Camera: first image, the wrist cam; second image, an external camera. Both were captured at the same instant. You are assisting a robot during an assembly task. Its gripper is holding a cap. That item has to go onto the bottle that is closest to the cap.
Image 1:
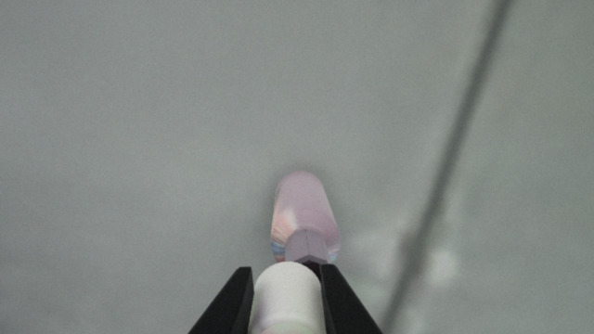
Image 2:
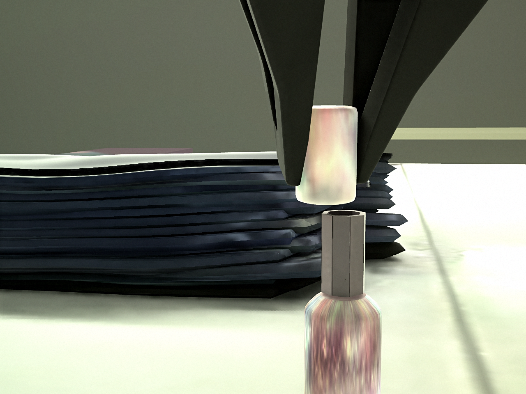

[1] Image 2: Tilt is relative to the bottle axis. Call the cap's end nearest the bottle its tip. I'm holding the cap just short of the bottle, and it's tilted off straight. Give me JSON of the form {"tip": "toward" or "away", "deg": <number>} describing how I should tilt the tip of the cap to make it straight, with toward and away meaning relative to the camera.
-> {"tip": "toward", "deg": 3.4}
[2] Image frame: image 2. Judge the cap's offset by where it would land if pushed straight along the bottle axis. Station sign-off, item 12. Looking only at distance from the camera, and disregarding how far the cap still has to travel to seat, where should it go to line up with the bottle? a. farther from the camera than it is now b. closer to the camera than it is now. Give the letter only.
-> a
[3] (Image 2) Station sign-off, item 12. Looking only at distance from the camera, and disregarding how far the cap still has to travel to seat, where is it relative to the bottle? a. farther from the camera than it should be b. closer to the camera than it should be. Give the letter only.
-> b
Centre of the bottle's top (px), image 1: [309, 278]
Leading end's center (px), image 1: [288, 290]
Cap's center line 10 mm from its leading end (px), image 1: [287, 311]
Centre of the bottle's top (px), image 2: [343, 213]
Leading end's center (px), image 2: [325, 200]
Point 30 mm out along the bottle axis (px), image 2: [344, 106]
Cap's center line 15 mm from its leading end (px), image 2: [326, 146]
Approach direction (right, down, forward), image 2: [0.01, 0.99, 0.13]
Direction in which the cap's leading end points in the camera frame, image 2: [0.01, 0.98, 0.19]
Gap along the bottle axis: 4.1 mm
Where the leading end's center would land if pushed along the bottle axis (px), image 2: [325, 214]
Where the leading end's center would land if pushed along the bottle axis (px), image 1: [288, 284]
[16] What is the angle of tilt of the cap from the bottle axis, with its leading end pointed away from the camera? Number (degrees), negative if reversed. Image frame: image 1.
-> -3.3
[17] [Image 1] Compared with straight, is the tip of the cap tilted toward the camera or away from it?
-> The tip is tilted 3.3° toward the camera.
